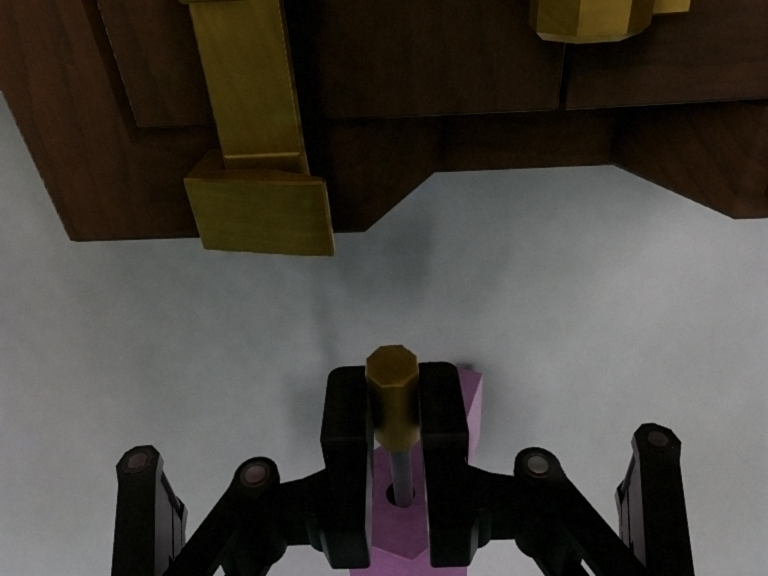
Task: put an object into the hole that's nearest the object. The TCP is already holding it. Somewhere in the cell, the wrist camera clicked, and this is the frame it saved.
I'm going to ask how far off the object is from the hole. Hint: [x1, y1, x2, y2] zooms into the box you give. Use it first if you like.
[340, 436, 480, 576]
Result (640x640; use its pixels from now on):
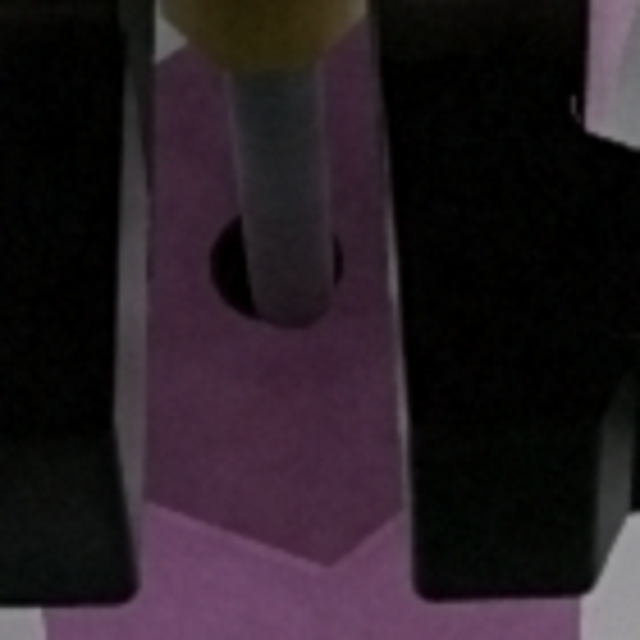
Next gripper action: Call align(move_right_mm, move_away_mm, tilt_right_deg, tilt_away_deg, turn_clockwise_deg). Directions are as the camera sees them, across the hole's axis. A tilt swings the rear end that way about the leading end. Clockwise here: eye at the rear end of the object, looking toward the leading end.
align(-0.9, 3.5, 0, 12, 0)
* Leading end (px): (293, 297)
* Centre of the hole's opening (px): (276, 262)
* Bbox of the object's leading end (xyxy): [252, 256, 335, 339]
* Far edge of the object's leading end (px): (290, 256)
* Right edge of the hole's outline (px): (333, 257)
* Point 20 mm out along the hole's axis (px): (258, 52)
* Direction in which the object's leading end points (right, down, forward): [0.06, 0.68, 0.73]
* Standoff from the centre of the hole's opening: 1.5 mm
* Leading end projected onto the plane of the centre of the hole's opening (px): (294, 312)
